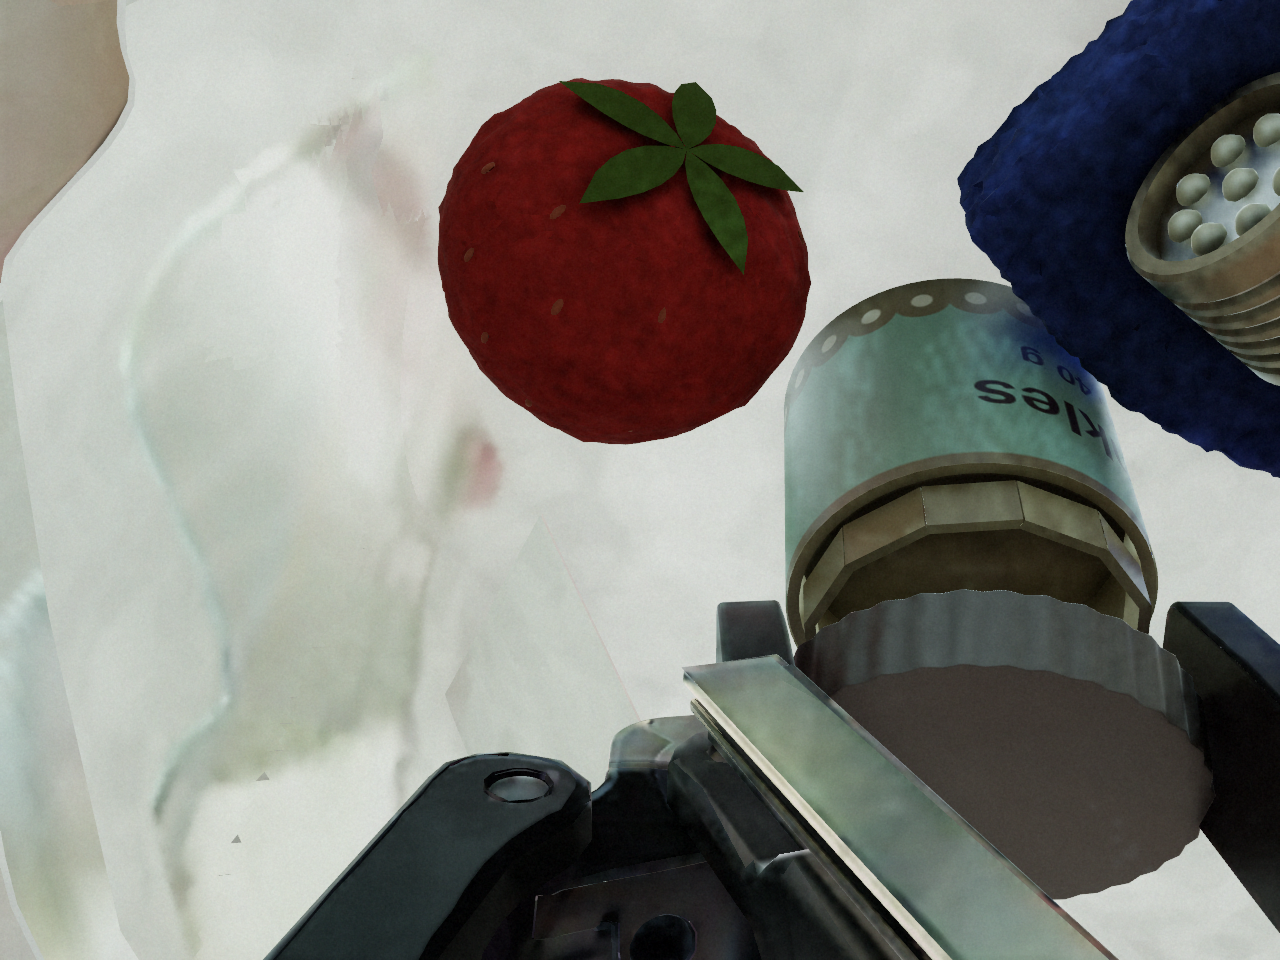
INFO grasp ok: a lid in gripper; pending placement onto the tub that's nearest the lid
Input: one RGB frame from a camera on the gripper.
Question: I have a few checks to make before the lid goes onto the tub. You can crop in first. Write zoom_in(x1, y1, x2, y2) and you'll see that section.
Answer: zoom_in(540, 220, 1280, 960)
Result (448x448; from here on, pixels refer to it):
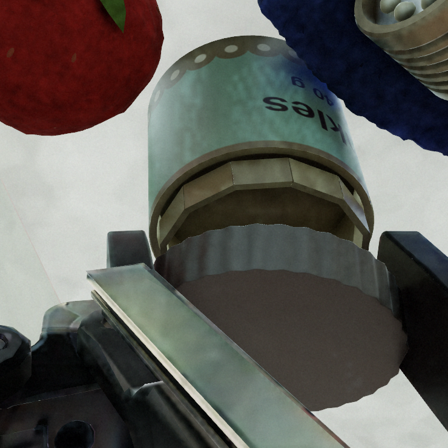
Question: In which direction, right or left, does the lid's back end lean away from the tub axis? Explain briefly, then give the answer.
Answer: Leading end at [266, 304]
10 mm back along its center line: [267, 350]
If it were straight, that would be at [272, 347]
The difference has a component of 5.7 px left
At about 5.59 px/mm, that's 5.7 / 5.59 = 1.0 mm
Its back end leans asin(1.0 / 10) = 6° that way, so its leading end points right
=> Left
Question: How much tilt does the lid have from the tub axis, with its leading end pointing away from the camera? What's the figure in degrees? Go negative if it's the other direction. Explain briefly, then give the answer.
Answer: If it were straight, the lid would be seen about 50° from end-on
It's seen about 55° from end-on
Its back end leans 55 - 50 = 5° away from the camera, so its leading end points towards the camera
=> -5
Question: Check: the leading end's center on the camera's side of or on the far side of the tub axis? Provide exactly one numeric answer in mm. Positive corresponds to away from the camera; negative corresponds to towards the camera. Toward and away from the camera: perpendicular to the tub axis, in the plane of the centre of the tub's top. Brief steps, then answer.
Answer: Leading end at [266, 304], tub at [263, 259]
Gap along the axis ≈ 13.6 mm
Pushed straight on, it lands at [258, 253]
Its miss has a component of 6.6 px towards the camera
Scale that way ≈ 3.38 px/mm
Offset = 6.6 / 3.38 = 2.0 mm
=> -2.0
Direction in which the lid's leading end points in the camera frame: [0.15, -0.72, 0.68]
